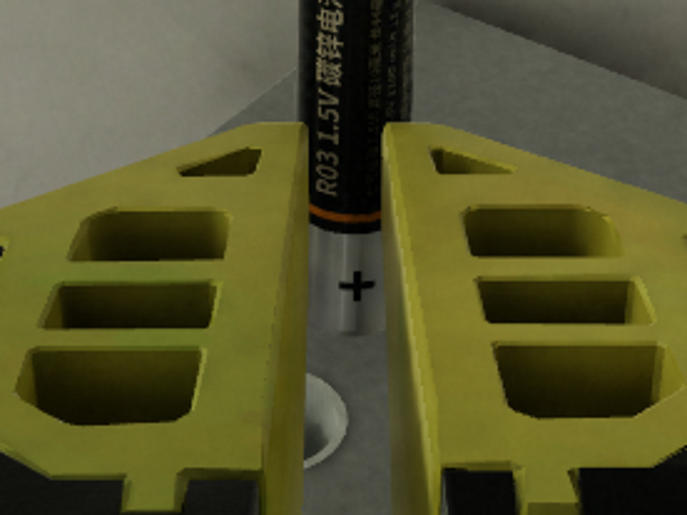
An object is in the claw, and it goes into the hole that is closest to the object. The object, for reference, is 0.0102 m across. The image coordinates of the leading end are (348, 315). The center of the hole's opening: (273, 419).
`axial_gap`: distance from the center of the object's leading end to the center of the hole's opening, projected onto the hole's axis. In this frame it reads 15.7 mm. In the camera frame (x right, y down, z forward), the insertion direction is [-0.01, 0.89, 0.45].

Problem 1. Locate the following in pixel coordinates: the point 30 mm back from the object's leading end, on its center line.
(355, 30)
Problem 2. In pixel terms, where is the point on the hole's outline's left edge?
(208, 419)
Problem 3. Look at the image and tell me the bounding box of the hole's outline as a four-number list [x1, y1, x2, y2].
[208, 374, 337, 466]
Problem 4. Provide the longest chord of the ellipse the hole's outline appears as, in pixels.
129 px
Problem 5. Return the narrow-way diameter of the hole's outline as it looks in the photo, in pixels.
92 px
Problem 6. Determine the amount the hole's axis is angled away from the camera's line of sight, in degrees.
47 deg
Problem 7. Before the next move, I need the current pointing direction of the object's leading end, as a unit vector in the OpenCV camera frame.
[-0.02, 0.92, 0.40]
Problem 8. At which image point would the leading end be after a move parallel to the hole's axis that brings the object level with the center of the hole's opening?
(346, 444)
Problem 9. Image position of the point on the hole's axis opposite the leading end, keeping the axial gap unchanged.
(272, 291)
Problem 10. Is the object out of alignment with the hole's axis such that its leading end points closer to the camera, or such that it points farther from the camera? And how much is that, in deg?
Closer, 3 deg
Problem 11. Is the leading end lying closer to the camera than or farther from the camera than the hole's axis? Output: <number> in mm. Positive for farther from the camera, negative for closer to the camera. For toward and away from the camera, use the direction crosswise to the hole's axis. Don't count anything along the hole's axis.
-3
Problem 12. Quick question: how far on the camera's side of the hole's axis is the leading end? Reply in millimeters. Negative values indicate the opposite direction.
3
